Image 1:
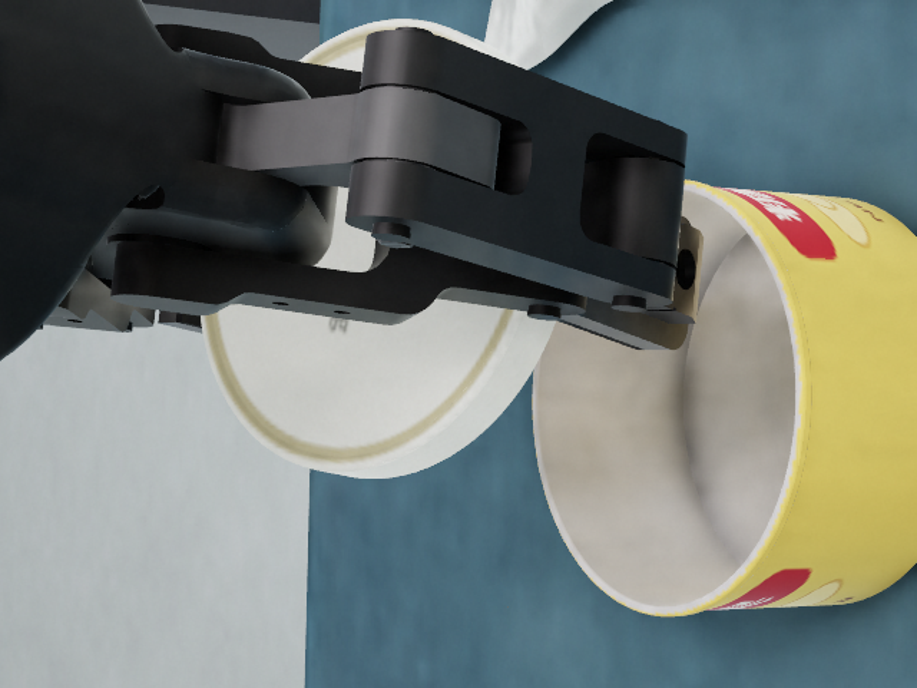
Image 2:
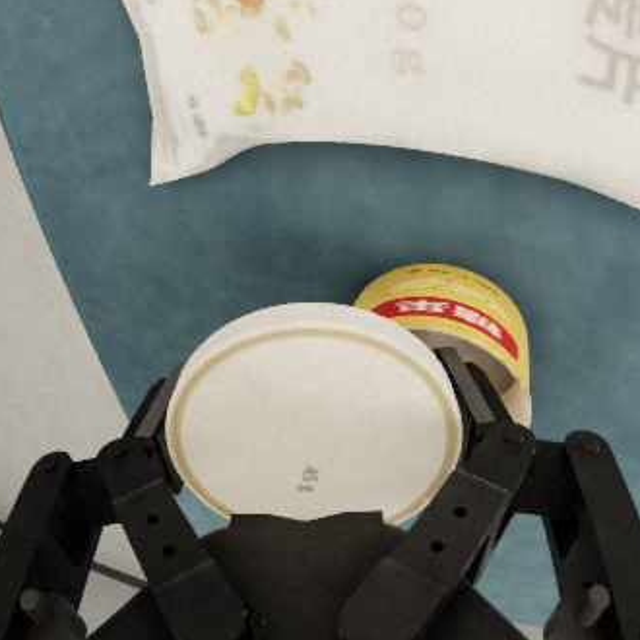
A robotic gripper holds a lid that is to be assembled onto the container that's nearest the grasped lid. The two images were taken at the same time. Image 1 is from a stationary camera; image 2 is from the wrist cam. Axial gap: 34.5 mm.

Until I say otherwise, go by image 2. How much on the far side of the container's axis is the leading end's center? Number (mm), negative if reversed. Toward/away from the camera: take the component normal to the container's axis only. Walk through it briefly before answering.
Image 2: leading end at (314, 431), container at (424, 412)
Image 1: leading end at (395, 253), container at (656, 397)
Let g be the gap along the axis, d the offset away from image 2's camera, and s the offset to the right in image 2
s ≈ -29.8 mm
In image 2 it looks 10.5 mm out along the axis: 0.74 g + 0.67 d + 0.08 s = 10.5
In image 1 it looks -23.0 mm across the axis (down is positive): 0.99 d + 0.15 s = -23.0
Solving: g = 34.4 mm, d = -18.7 mm
=> -18.7
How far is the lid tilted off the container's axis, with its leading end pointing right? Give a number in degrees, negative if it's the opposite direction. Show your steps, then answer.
Leading end at (314, 431)
10 mm back along its center line: (312, 457)
If it were straight, that would be at (302, 460)
The difference has a component of 9.7 px right
At about 3.97 px/mm, that's 9.7 / 3.97 = 2.4 mm
Its rear end leans asin(2.4 / 10) = 14° that way, so its leading end points left
=> -14
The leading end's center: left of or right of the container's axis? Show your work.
Leading end at (314, 431), container at (424, 412)
Gap along the axis ≈ 34.5 mm
Pushed straight on, it lands at (346, 347)
Its miss has a component of 92.8 px left
Scale that way ≈ 3.12 px/mm
Offset = 92.8 / 3.12 = 29.7 mm
=> left
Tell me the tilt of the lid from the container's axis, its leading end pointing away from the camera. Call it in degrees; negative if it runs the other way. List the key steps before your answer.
If it were straight, the lid would be seen about 53° from end-on
It's seen about 42° from end-on
Its rear end leans 53 - 42 = 11° closer to the camera, so its leading end points farther from the camera
=> 11
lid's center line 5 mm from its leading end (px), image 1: (374, 247)
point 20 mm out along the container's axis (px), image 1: (557, 395)
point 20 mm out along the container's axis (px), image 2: (414, 459)
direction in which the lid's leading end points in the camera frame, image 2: [0.09, -0.66, 0.75]
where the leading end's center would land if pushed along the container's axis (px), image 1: (564, 263)
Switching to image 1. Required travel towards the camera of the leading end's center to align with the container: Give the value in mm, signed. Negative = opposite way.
27.4
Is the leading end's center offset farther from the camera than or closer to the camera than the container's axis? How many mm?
farther, 27.4 mm
